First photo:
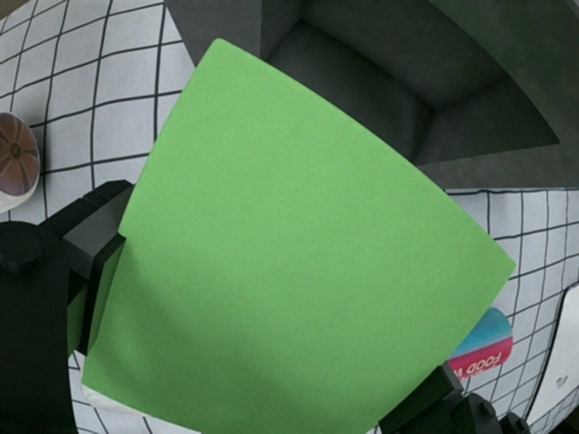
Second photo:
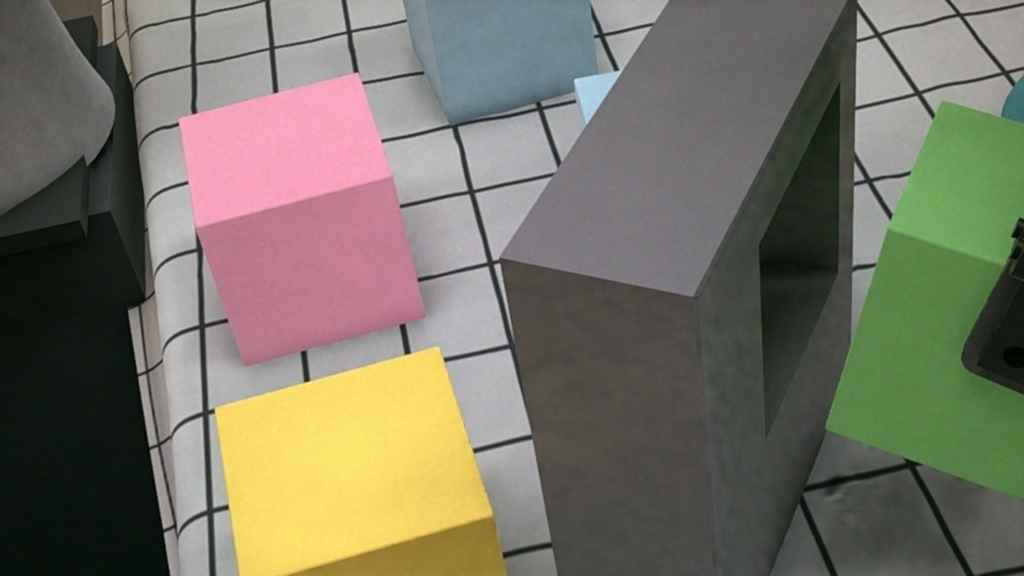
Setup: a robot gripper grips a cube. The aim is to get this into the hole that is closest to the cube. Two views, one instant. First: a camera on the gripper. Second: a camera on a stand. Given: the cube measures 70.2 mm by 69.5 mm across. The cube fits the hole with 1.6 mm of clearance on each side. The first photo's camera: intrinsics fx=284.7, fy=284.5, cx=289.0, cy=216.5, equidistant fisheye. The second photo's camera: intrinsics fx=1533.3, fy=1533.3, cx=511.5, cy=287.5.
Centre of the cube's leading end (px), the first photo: (351, 154)
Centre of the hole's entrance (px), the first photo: (373, 83)
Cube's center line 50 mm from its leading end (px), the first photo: (255, 303)
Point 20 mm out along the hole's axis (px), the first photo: (339, 139)
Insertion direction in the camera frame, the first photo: [0.52, -0.86, 0.00]
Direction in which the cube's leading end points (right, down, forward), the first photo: [0.52, -0.83, -0.19]
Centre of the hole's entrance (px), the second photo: (802, 260)
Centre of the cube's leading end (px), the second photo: (883, 262)
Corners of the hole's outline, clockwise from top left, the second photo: (840, 80), (838, 273), (765, 440), (758, 245)
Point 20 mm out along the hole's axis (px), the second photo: (873, 274)
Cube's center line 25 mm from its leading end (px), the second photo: (972, 291)
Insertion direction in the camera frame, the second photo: [-0.90, -0.19, 0.39]
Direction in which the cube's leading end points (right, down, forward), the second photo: [-0.91, -0.32, 0.26]
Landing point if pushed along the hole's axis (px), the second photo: (807, 248)
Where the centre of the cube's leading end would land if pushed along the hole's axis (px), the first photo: (387, 92)

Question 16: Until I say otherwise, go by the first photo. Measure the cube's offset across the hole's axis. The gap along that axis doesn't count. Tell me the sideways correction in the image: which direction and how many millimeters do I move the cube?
Left, 4.6 mm

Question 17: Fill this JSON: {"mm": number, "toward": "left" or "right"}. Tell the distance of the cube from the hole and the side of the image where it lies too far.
{"mm": 4.6, "toward": "right"}

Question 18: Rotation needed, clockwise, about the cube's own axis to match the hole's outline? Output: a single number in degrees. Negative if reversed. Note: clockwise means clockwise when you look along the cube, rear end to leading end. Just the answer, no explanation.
-8.3

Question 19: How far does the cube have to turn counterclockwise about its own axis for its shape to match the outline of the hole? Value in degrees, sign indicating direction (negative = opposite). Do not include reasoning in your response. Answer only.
8.3

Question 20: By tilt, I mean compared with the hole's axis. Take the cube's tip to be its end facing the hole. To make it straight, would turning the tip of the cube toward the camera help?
No

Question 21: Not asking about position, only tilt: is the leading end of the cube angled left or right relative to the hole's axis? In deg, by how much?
Right, 1.5°

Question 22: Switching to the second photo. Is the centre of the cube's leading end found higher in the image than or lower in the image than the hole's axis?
Higher

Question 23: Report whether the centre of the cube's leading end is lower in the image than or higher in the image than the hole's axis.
Higher
